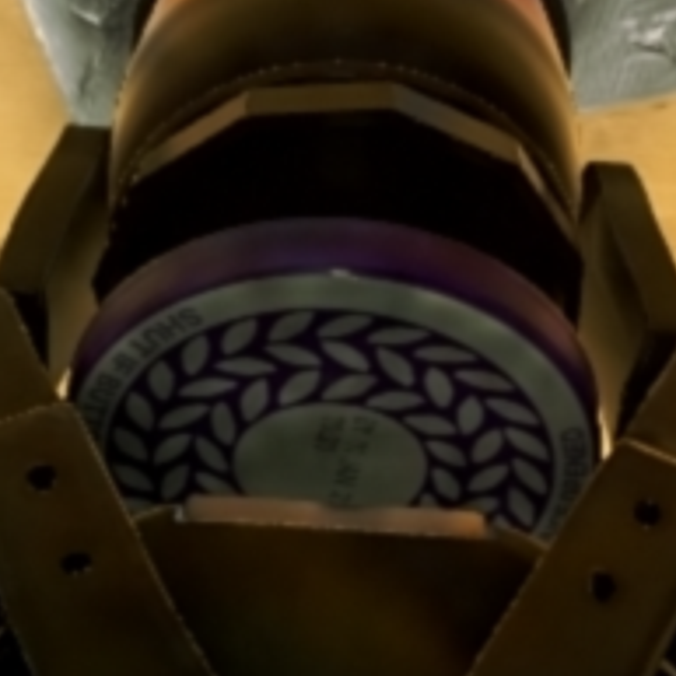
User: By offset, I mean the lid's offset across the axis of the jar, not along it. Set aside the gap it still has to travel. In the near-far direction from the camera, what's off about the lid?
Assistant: It's too far from the camera.
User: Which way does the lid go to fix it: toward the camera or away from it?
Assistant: Toward the camera, 14 mm.
